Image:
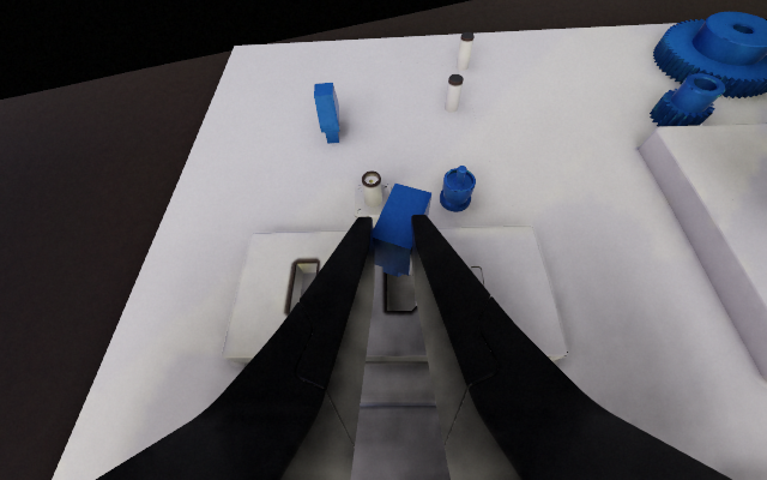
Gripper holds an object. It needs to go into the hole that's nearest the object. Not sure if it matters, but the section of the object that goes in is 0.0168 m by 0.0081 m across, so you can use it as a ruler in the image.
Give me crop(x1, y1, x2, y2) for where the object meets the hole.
crop(290, 200, 460, 370)
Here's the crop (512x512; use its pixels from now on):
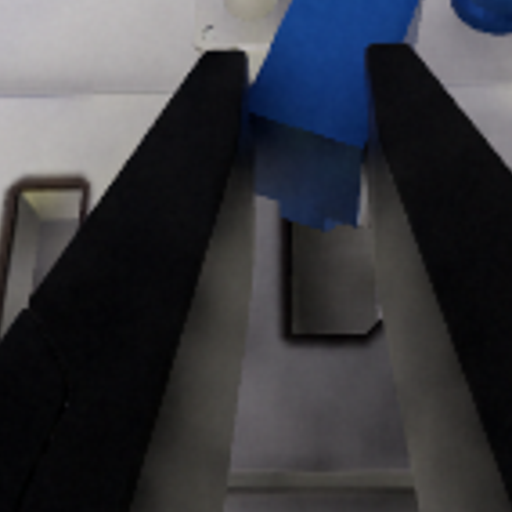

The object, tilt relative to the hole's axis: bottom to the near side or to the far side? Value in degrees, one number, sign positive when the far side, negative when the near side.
-2

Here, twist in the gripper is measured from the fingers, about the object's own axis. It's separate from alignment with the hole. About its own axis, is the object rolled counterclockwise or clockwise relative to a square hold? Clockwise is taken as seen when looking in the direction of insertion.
Clockwise

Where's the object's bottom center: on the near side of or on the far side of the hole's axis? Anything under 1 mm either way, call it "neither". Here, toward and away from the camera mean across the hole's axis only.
Far side

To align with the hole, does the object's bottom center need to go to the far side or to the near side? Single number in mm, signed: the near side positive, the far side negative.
8

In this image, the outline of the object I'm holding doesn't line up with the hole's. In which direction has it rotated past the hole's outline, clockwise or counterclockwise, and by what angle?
Clockwise, 21°.

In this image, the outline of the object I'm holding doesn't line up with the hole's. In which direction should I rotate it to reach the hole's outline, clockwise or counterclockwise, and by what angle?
Counterclockwise, 21°.

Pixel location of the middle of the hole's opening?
(335, 254)

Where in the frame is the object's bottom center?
(334, 167)

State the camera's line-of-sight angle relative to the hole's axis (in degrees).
21

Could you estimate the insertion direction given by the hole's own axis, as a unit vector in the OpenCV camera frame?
[0.05, 0.49, 0.87]

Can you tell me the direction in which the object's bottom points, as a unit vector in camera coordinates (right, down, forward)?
[0.04, 0.51, 0.86]

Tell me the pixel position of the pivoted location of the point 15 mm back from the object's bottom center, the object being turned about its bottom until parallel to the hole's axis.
(334, 105)

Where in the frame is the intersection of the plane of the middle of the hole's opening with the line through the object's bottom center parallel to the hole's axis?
(334, 192)
